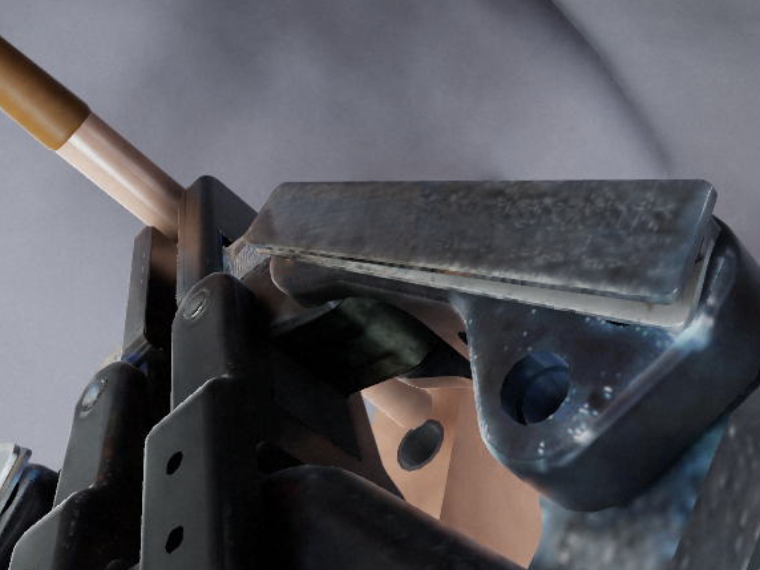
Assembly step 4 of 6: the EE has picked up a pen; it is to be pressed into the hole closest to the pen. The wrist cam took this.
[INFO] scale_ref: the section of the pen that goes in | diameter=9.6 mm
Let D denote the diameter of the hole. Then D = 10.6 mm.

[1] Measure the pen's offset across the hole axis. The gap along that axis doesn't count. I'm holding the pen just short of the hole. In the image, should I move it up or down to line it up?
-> down
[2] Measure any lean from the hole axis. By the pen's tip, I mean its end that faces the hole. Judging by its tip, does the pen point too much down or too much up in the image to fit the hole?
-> up
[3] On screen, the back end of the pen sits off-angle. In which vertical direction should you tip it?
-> Up
